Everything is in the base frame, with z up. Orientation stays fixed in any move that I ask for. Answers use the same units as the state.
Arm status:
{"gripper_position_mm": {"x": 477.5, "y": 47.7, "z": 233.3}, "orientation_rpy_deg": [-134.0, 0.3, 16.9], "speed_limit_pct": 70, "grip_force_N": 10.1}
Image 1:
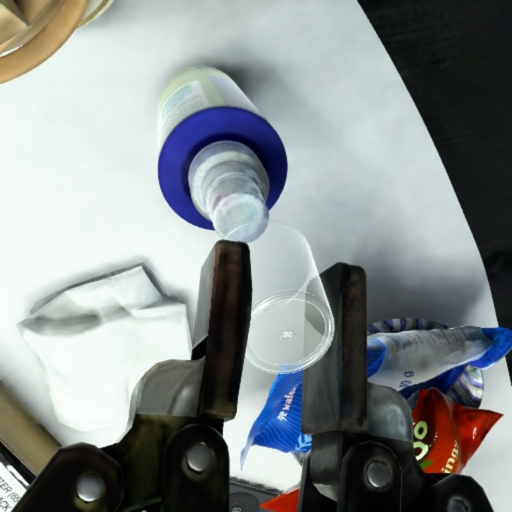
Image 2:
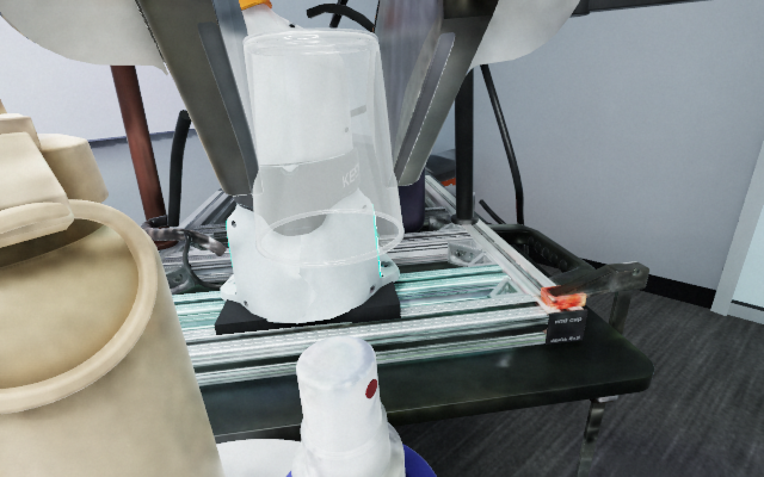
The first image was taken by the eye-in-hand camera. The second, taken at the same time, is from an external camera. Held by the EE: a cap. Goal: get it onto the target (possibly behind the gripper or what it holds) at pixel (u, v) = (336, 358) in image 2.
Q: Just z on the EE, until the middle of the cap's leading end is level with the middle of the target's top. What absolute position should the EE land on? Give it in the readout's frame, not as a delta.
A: {"x": 477.5, "y": 47.7, "z": 203.6}
